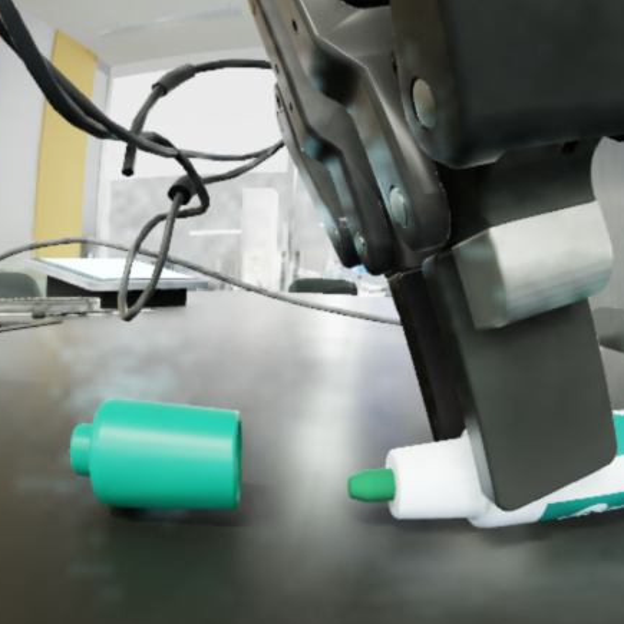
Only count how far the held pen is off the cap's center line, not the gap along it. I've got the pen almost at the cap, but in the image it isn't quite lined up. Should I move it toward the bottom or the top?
top
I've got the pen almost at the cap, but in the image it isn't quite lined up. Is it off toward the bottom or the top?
bottom
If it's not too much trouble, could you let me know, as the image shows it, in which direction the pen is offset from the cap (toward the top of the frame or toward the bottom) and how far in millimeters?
Toward the bottom of the frame, 3.9 mm
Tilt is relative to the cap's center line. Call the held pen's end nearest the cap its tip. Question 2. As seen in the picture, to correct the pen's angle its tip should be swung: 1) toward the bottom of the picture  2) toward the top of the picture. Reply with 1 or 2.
2
